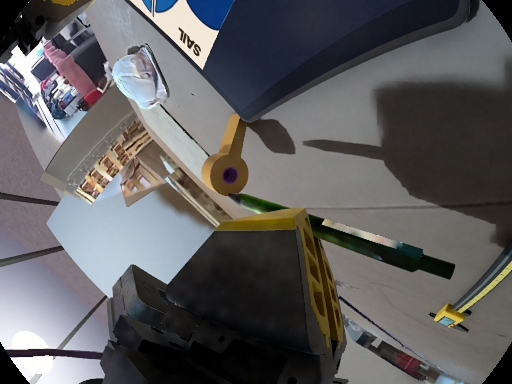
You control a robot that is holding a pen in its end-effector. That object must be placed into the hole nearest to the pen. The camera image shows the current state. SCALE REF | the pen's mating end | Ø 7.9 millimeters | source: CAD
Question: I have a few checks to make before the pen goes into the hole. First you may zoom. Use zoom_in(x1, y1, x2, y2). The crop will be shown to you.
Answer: zoom_in(190, 140, 290, 240)
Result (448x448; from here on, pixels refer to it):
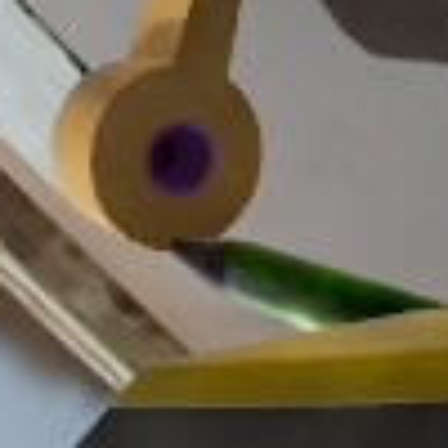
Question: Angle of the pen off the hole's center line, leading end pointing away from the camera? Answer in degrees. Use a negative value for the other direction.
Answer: -5
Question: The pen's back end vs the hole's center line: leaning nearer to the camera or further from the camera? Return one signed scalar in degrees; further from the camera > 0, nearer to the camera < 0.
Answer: +5
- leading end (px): (173, 245)
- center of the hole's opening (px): (180, 158)
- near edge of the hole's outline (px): (153, 146)
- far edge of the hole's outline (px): (206, 170)
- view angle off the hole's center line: 26°
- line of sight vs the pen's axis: 32°
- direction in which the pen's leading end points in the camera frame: [-0.61, -0.17, 0.77]
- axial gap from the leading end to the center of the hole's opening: 9.9 mm
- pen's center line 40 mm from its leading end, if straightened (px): (295, 307)
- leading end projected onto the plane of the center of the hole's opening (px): (151, 233)
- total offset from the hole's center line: 14.7 mm
